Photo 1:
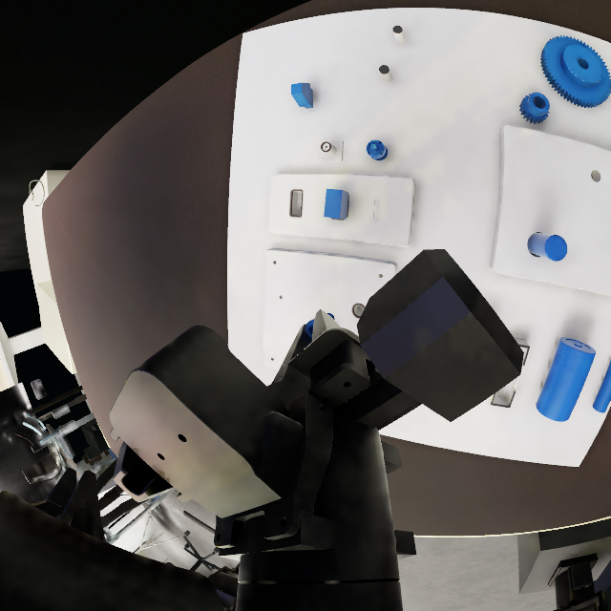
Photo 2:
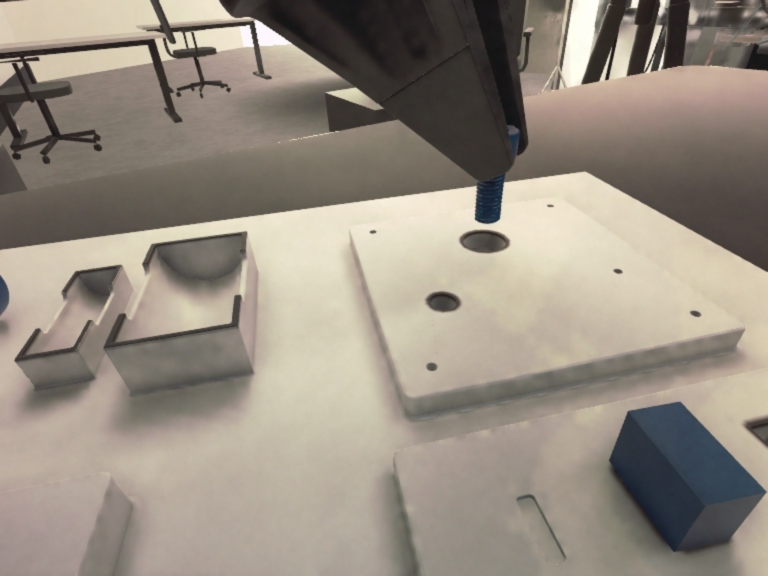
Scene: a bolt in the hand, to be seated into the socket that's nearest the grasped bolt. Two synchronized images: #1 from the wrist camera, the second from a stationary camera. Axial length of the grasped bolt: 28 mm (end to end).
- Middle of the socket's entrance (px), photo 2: (443, 301)
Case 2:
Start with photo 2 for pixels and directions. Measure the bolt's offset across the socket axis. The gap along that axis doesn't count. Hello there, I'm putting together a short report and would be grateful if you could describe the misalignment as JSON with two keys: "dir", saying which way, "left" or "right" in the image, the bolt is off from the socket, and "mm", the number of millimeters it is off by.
{"dir": "right", "mm": 13}
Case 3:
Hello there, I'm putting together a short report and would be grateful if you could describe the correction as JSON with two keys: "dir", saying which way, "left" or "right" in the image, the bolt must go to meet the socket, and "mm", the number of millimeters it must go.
{"dir": "left", "mm": 13}
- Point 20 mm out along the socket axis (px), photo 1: (352, 317)
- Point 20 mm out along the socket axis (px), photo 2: (444, 252)
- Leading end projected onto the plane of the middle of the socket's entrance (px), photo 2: (480, 295)
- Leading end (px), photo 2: (487, 219)
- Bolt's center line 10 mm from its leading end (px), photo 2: (490, 189)
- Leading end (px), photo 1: (329, 318)
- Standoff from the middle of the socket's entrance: 30 mm
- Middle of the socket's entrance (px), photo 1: (359, 310)
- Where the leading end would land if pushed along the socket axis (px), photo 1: (342, 307)
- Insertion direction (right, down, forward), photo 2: [0.05, 0.83, 0.56]
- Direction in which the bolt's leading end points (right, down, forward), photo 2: [0.04, 0.82, 0.58]
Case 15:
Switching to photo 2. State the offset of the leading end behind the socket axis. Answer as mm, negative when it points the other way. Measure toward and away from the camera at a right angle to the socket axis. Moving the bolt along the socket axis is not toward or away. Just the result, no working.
5
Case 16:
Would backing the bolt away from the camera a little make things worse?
Yes
